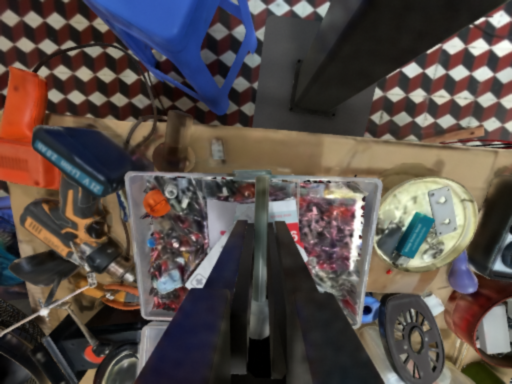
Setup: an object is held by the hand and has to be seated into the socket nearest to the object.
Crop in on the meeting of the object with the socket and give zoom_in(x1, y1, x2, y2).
zoom_in(190, 204, 370, 384)
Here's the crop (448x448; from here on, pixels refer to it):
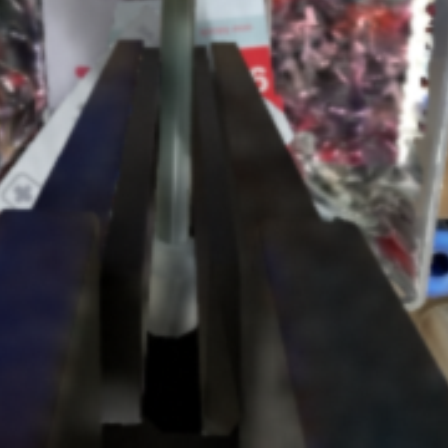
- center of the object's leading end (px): [166, 317]
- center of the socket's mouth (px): [178, 379]
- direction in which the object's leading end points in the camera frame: [-0.05, 1.00, 0.05]
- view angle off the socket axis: 37.6°
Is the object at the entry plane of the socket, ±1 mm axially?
no
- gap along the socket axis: 6 mm
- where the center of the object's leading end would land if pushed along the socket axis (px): [164, 347]
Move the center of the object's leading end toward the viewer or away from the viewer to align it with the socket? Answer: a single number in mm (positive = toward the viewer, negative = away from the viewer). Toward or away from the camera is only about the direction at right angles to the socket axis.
+4
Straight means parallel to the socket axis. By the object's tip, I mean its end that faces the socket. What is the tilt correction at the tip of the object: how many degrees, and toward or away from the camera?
8.2° away from the camera
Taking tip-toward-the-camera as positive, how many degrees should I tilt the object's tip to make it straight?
-8.2 degrees
